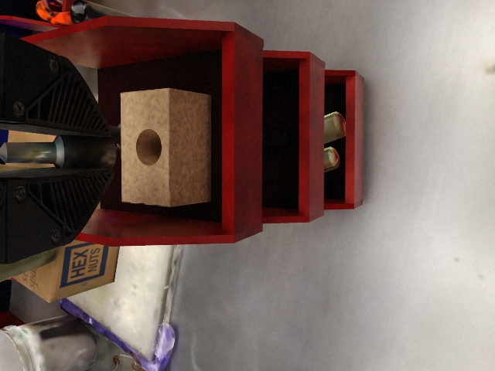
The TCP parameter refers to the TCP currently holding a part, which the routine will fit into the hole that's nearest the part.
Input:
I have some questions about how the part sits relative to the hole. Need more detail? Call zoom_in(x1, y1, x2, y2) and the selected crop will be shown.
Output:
zoom_in(0, 20, 240, 260)
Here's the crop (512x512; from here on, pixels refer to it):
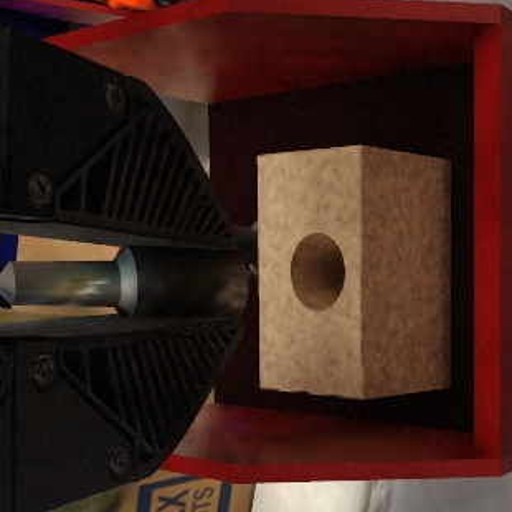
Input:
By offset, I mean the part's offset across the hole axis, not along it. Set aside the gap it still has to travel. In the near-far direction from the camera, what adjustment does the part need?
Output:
Move it farther from the camera.
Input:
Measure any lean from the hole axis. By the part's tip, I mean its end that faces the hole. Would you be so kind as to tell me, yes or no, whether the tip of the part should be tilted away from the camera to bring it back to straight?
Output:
Yes
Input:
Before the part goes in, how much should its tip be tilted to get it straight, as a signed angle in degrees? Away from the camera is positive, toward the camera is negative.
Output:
+16°
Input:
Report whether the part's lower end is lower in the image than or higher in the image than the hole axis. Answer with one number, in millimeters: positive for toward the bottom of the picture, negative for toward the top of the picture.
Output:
2.8
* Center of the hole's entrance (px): x=317, y=272
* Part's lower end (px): x=233, y=284
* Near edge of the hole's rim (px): x=345, y=272
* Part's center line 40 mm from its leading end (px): x=20, y=283
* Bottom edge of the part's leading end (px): x=234, y=320
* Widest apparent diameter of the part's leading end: 72 px
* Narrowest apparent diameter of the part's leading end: 28 px
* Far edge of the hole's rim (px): x=290, y=271
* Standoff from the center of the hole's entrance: 27.4 mm
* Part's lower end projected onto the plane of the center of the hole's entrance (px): x=330, y=284
